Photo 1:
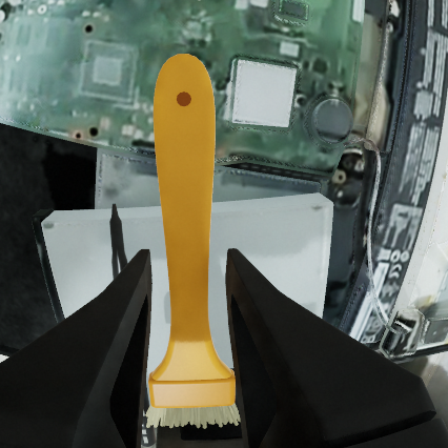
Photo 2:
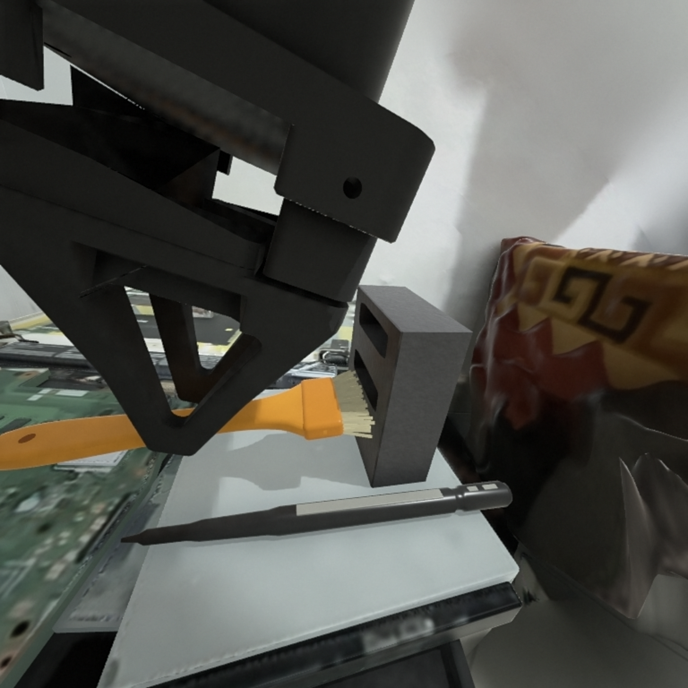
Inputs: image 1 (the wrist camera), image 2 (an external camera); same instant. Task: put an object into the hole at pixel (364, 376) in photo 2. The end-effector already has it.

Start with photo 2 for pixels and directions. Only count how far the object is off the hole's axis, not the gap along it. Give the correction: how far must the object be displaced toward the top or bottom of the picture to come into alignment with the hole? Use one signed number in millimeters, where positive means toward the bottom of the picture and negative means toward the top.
-10 mm

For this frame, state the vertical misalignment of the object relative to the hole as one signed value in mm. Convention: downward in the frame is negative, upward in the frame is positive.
-10 mm

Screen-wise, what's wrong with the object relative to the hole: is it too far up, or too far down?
It's too far down on the screen.

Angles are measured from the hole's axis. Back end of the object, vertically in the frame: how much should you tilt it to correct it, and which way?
5°, up

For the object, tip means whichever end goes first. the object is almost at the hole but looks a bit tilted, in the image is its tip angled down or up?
its tip is angled up.

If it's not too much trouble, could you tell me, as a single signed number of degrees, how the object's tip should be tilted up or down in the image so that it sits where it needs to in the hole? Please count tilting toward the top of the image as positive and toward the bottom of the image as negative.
-5°

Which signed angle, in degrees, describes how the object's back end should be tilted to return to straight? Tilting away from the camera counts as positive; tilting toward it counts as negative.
-6°

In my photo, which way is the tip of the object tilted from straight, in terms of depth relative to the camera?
Toward the camera

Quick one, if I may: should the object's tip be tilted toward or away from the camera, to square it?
Away

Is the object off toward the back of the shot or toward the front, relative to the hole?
Toward the front

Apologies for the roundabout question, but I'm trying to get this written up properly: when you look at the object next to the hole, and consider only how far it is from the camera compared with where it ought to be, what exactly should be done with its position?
Move it farther from the camera
